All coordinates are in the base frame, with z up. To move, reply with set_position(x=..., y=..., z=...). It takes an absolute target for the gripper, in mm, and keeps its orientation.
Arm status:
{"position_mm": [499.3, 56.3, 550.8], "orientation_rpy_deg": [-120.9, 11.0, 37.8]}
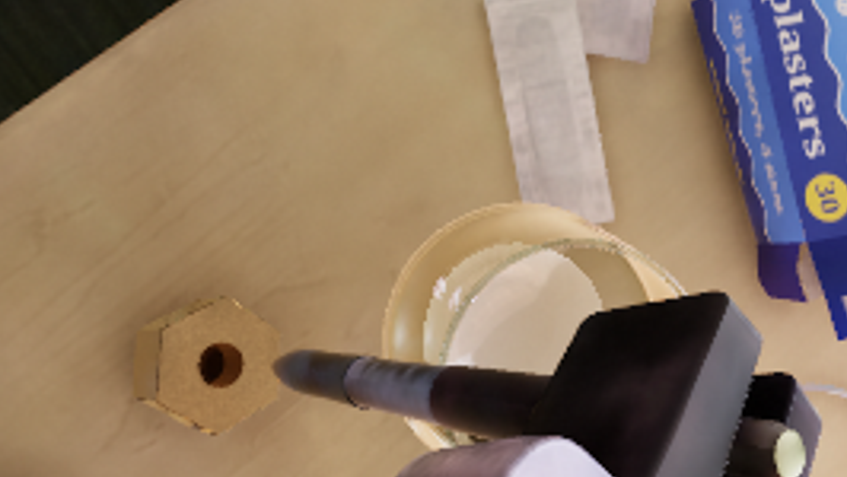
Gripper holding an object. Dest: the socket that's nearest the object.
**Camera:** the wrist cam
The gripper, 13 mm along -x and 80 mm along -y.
set_position(x=486.3, y=-23.7, z=550.8)
